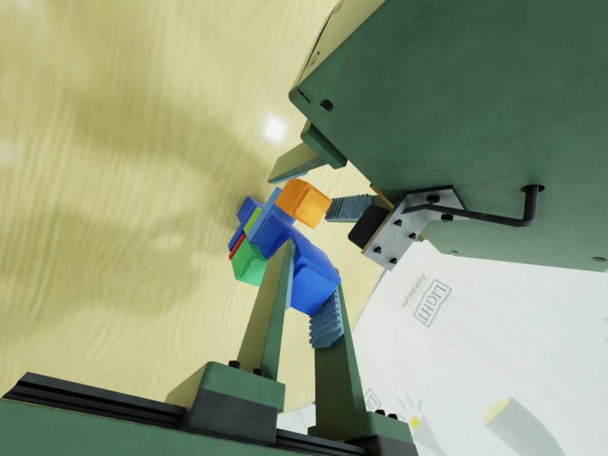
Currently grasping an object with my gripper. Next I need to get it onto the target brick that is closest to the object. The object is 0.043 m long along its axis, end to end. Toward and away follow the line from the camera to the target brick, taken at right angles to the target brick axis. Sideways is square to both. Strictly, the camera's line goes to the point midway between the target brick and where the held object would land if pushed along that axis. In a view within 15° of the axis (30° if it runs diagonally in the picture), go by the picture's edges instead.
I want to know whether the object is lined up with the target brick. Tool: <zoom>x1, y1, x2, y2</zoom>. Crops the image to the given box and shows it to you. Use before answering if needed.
<zoom>250, 200, 370, 320</zoom>
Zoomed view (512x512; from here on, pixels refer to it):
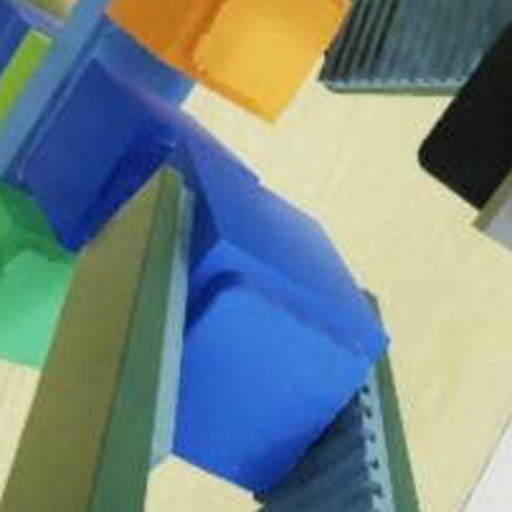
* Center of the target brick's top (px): [173, 222]
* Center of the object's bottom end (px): [202, 246]
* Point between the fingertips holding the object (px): [230, 278]
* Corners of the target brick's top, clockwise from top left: [159, 139], [257, 192], [186, 297], [83, 253]
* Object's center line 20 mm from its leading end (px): [220, 305]
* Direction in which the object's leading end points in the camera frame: [-0.18, -0.34, 0.92]
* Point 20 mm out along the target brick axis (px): [213, 271]
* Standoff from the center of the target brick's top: 17.4 mm
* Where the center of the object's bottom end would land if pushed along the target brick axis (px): [168, 205]
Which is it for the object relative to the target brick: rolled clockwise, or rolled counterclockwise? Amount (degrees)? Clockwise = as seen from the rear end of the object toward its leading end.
1° clockwise
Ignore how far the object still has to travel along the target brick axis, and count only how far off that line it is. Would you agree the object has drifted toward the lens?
Yes
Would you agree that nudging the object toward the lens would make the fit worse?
Yes
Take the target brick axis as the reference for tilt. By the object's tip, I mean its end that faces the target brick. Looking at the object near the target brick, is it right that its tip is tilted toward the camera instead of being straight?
No
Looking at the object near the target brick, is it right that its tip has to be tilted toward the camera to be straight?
Yes
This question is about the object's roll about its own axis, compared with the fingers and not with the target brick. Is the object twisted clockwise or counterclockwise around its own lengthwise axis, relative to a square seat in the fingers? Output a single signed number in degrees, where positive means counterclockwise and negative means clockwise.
0
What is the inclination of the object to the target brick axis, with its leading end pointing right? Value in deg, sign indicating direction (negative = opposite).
+11
